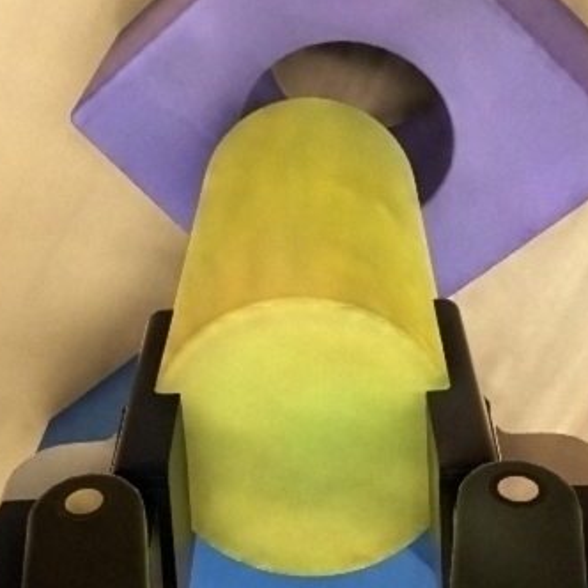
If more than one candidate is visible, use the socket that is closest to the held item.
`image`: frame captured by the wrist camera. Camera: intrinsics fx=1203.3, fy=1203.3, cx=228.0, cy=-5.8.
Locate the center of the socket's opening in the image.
(345, 139)
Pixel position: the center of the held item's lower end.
(308, 196)
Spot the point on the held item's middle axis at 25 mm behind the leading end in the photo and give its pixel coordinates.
(307, 259)
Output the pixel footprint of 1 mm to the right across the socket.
5.5
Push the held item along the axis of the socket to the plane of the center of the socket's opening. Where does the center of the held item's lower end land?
(313, 176)
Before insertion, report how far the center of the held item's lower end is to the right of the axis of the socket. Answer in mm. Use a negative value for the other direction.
-4.5
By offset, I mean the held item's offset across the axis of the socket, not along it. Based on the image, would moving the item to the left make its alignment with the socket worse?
Yes
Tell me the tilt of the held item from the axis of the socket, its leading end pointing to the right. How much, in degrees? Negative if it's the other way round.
-4.4
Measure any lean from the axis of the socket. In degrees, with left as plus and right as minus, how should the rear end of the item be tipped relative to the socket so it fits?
+4.4°
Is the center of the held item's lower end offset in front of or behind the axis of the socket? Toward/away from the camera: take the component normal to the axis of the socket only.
Behind
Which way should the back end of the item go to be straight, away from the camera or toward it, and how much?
Away from the camera, 8.9 degrees.
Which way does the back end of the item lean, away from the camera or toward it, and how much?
Toward the camera, 8.9 degrees.
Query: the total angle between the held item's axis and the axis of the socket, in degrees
10.0 degrees
